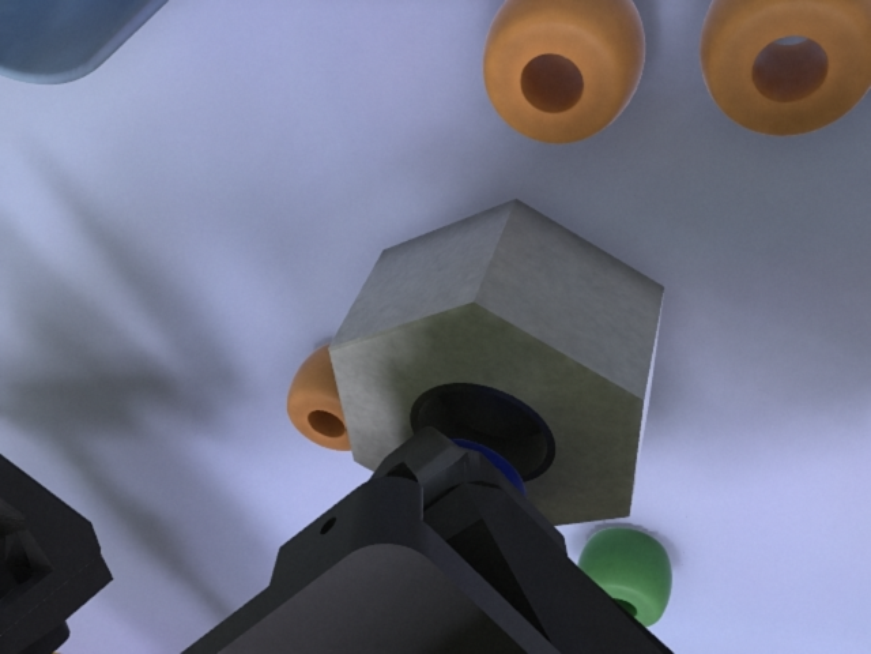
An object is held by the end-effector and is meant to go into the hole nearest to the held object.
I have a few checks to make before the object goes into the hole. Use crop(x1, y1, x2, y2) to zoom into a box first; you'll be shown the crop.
crop(350, 330, 630, 610)
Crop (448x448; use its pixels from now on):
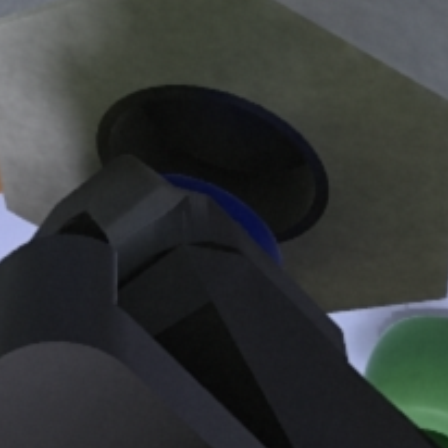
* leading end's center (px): (206, 226)
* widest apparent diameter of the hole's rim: 213 px
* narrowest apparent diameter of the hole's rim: 131 px
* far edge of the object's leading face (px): (193, 267)
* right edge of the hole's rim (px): (311, 205)
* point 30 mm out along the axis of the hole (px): (148, 349)
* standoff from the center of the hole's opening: 2.0 mm
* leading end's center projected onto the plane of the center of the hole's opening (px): (209, 215)
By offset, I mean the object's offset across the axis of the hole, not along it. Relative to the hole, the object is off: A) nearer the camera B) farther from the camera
B
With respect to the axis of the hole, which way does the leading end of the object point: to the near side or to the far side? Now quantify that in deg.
near side, 4°
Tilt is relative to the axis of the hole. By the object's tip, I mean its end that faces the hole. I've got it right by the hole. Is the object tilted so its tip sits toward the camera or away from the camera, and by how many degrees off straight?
Tip toward the camera, 4°
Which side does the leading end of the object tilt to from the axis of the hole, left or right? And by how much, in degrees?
right, 9°
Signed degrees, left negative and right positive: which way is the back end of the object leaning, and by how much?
-9°
